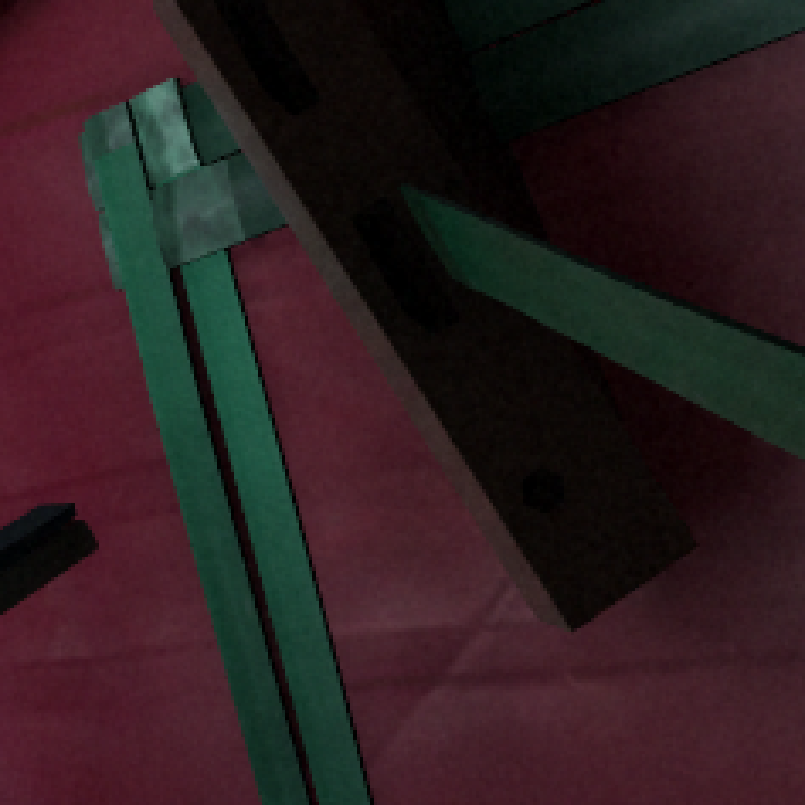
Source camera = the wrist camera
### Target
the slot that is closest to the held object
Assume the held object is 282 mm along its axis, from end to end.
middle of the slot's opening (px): (404, 269)
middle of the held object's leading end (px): (427, 232)
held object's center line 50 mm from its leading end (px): (521, 276)
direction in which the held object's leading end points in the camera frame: [-0.29, -0.05, 0.96]

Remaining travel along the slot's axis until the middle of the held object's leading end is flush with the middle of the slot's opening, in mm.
Unclear from nearly end-on: probably 0 to 10 mm. A look from the side would settle it.
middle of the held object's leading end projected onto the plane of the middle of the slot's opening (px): (426, 233)

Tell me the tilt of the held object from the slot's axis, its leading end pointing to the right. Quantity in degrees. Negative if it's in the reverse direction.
-8

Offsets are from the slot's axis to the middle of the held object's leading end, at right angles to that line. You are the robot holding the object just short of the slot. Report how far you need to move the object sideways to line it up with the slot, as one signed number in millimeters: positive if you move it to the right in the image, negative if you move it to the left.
-3.1 mm

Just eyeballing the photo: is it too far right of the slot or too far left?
It's too far right.

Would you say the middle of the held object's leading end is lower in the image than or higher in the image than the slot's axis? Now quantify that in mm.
higher, 5.1 mm

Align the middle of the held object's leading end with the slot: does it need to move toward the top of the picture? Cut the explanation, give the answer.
no

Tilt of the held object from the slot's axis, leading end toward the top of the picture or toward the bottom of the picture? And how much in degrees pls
up, 11 degrees

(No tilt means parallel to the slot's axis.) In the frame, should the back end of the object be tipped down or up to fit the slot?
up
